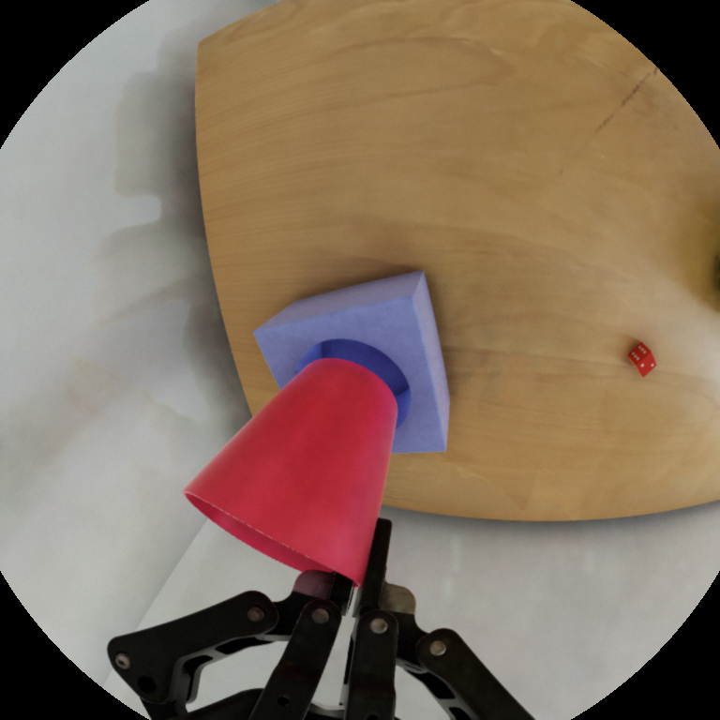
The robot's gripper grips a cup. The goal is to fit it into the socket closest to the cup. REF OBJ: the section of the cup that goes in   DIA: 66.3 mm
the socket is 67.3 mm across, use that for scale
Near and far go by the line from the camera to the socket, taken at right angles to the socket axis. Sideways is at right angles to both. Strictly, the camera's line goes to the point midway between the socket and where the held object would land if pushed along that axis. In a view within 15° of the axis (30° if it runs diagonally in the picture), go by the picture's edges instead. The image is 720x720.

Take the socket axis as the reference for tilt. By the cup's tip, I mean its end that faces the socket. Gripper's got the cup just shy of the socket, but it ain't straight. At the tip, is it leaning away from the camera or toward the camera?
Toward

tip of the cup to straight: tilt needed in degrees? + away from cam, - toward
+8°
